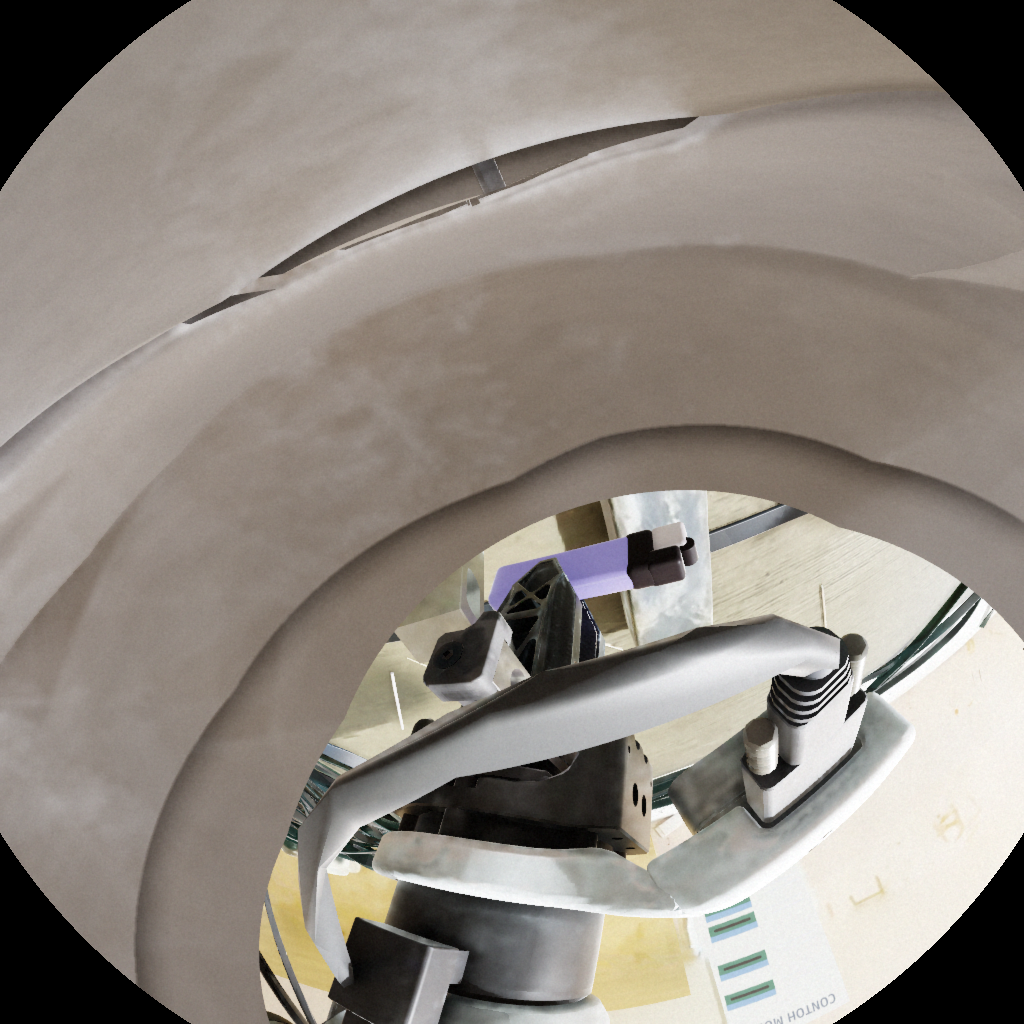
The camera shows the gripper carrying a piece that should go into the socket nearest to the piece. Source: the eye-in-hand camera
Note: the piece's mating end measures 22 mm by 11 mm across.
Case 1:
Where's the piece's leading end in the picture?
(495, 590)

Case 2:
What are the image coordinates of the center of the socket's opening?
(473, 593)

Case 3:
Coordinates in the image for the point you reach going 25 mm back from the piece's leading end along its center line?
(549, 579)

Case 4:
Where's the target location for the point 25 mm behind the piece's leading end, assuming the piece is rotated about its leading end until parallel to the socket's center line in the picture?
(551, 572)

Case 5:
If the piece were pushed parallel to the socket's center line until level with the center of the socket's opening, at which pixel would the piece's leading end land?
(480, 595)

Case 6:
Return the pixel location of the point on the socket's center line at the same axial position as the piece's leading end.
(488, 588)

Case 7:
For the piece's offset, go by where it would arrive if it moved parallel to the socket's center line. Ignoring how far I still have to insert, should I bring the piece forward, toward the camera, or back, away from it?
I should bring it forward.

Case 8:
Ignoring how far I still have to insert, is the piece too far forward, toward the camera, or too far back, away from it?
It's too far back.

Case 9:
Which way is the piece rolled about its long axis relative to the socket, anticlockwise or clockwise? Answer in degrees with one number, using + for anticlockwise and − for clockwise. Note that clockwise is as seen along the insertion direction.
+1

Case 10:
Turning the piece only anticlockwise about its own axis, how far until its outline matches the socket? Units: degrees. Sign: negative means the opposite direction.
-1

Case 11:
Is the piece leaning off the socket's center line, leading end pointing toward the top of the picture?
Yes

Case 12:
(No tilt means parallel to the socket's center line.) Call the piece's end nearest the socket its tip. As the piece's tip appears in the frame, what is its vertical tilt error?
Tip tilted up

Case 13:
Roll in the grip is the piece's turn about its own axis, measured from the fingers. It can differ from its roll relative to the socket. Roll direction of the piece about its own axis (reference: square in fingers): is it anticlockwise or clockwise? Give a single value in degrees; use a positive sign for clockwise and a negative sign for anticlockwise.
-2

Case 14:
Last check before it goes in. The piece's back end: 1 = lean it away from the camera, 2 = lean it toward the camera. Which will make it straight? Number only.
1

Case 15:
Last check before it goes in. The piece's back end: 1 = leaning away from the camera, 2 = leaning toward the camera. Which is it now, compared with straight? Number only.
2
